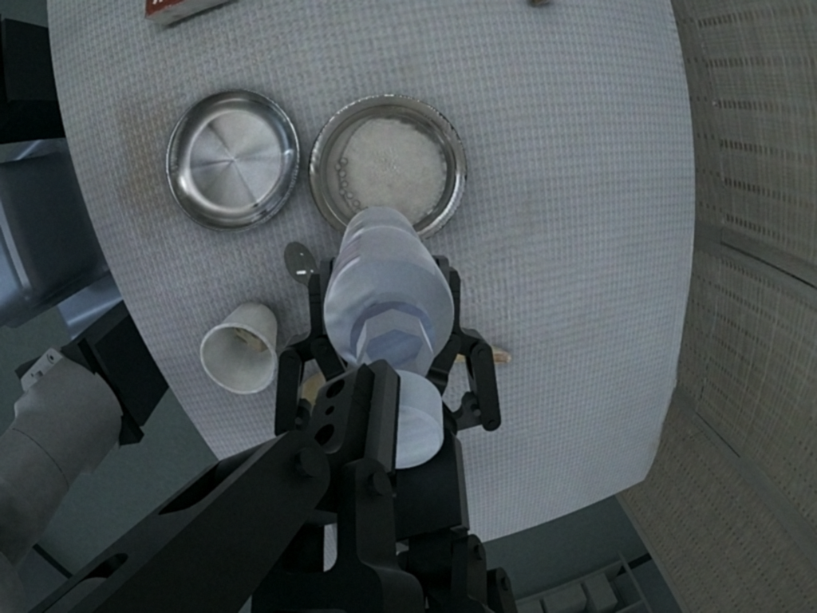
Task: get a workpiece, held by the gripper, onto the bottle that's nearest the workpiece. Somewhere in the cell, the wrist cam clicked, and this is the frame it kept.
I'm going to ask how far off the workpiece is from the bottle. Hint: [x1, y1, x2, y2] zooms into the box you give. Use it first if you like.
[290, 300, 480, 490]
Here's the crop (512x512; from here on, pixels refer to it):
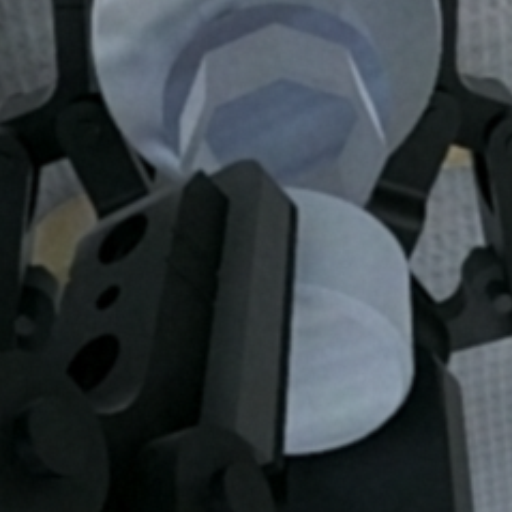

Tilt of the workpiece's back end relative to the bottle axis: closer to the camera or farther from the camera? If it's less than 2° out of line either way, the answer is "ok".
Farther

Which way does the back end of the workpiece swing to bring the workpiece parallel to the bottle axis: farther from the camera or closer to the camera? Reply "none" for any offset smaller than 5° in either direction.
Closer

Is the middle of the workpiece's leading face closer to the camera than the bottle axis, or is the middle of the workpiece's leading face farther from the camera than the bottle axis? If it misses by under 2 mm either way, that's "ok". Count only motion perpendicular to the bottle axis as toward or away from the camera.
Farther

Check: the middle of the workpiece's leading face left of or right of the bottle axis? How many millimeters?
Left, 2.0 mm

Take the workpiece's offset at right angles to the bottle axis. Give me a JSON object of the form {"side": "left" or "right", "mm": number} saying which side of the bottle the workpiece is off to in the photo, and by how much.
{"side": "left", "mm": 2.0}

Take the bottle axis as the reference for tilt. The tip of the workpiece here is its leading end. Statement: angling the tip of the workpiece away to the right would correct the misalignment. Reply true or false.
false

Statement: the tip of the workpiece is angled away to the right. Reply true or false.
true

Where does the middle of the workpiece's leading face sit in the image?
(284, 280)

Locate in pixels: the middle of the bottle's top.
(284, 162)

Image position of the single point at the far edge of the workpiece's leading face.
(298, 359)

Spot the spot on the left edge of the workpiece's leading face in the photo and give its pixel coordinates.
(163, 282)

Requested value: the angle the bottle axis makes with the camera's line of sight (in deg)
32°

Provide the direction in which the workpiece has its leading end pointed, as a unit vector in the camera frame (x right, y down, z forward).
[0.03, -0.52, 0.86]

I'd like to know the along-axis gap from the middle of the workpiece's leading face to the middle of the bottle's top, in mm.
5.7 mm

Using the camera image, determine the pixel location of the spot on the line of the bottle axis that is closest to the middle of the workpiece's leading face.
(288, 187)

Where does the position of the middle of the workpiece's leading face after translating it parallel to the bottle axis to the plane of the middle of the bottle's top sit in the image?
(281, 253)
